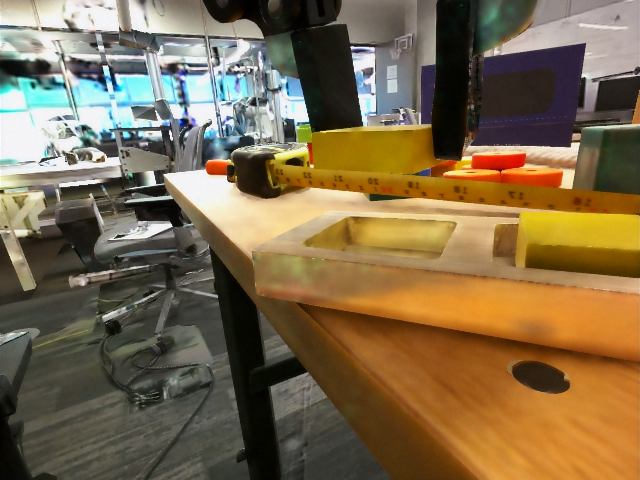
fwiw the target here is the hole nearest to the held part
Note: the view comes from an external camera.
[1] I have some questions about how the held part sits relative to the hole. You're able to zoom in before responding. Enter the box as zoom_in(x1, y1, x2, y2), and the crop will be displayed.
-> zoom_in(200, 20, 510, 330)
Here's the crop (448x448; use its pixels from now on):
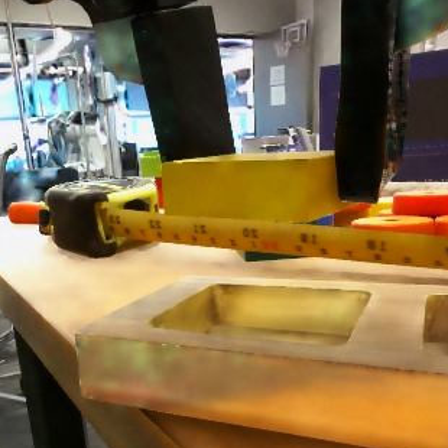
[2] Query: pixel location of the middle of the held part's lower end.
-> (263, 209)
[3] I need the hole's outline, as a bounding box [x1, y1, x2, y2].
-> [139, 283, 373, 348]
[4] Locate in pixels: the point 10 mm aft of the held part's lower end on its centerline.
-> (263, 158)
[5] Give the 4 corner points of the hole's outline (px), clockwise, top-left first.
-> (139, 328), (213, 283), (373, 290), (345, 348)
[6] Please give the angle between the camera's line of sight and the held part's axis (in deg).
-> 82°
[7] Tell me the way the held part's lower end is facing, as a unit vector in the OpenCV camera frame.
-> [0.06, 0.94, 0.34]
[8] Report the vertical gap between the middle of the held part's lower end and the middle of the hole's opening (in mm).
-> 21 mm
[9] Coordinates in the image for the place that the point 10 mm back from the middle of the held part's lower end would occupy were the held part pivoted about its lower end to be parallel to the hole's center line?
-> (262, 158)
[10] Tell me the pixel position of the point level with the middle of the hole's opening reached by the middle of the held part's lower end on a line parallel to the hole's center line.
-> (265, 305)
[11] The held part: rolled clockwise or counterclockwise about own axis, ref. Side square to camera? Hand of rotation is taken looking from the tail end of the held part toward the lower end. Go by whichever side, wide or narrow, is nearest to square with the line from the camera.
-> Clockwise
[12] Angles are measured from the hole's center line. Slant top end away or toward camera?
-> away
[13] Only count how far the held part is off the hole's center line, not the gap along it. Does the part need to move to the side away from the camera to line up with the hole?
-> No
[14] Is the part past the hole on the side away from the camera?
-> Yes
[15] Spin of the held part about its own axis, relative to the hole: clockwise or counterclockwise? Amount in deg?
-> Clockwise, 12°
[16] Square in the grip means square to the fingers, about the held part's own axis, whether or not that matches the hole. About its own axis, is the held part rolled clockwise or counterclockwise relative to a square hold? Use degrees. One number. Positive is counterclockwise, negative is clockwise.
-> -4
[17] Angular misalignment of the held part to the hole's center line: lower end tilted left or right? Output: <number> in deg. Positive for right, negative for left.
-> -1
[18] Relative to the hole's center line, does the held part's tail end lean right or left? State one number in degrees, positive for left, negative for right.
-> -1
